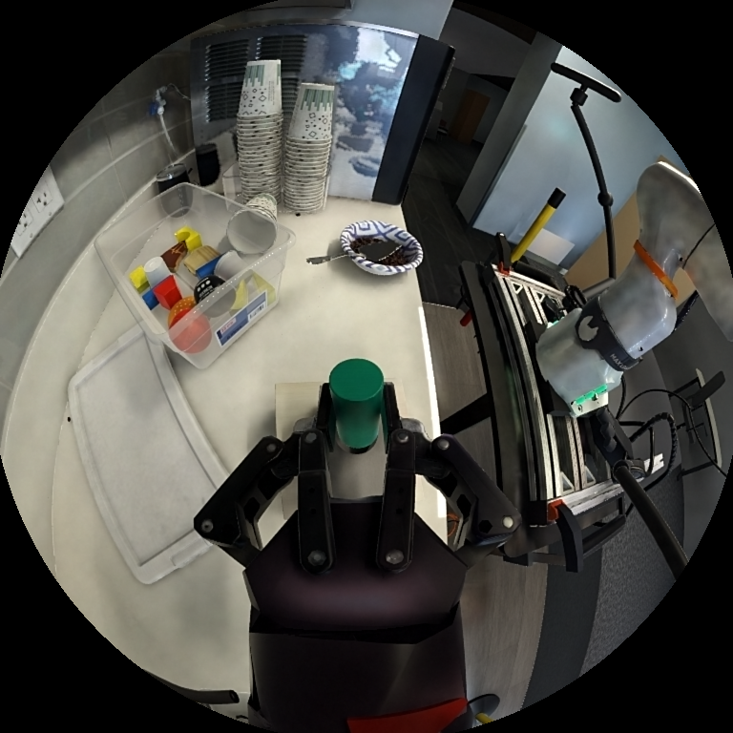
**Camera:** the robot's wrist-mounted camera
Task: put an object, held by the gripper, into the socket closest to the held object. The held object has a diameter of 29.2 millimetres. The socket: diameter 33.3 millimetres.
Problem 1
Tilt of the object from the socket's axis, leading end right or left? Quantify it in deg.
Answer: 10 deg right
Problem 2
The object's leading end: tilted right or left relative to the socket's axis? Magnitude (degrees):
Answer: 10 deg right
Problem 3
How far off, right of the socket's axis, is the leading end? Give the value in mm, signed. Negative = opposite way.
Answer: 0
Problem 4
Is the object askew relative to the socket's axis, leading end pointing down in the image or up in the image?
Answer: Down
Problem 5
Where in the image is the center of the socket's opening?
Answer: (356, 432)
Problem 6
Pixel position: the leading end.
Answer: (358, 429)
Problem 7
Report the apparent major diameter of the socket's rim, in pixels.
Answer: 44
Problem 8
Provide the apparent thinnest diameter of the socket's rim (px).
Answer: 42
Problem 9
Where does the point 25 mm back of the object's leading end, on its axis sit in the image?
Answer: (357, 412)
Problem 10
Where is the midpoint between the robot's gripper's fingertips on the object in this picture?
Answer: (356, 394)
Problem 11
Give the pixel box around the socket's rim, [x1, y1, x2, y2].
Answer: [334, 411, 377, 454]
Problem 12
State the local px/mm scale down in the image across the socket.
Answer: 1.3
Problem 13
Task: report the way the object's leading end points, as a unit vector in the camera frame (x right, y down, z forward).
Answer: [-0.01, 0.65, 0.76]
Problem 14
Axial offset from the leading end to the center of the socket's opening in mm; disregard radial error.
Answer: Hard to tell at this size: probably 0 to 15 mm. A closer look would help.
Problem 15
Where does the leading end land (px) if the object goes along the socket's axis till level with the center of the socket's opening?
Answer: (356, 432)
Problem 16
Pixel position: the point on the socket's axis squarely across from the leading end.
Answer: (358, 430)
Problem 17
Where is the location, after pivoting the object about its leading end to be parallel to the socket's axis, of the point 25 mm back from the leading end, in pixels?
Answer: (364, 421)
